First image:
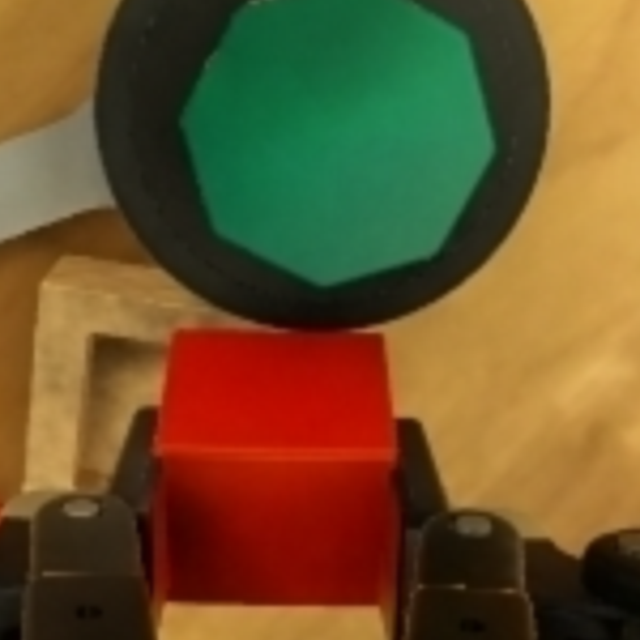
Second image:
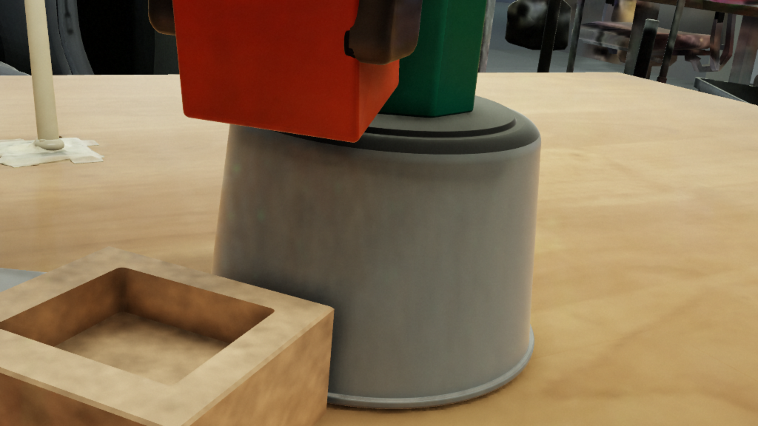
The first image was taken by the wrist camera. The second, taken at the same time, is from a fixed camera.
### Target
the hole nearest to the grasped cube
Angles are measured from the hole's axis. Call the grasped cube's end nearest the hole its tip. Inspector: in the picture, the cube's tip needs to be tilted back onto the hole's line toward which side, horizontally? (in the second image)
Left

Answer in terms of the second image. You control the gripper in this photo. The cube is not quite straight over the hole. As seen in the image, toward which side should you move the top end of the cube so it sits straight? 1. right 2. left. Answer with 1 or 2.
1

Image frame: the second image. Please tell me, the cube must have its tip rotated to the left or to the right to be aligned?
To the left.

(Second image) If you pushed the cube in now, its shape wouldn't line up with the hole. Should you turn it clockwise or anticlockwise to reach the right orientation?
Turn it clockwise.

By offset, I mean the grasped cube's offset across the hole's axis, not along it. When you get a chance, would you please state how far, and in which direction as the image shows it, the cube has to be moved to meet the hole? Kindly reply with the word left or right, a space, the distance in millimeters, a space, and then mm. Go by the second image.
left 27.4 mm

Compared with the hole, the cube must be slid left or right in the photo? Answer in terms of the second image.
Left

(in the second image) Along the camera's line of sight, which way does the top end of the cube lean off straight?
Toward the camera

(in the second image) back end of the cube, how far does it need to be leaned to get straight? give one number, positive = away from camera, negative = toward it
+11°

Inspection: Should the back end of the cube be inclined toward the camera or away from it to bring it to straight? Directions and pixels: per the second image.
The back end should be inclined 11° away from the camera.

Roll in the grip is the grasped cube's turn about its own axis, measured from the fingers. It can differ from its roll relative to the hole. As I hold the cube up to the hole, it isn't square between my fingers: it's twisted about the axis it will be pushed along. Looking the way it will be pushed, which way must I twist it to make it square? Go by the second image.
Clockwise

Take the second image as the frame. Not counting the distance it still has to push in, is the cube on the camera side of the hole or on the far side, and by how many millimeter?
On the far side, 9.6 mm.

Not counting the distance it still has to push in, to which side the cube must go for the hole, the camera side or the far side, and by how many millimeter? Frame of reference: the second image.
To the camera side, 9.6 mm.

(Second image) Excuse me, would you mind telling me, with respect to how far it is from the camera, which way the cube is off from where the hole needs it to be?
Too far from the camera
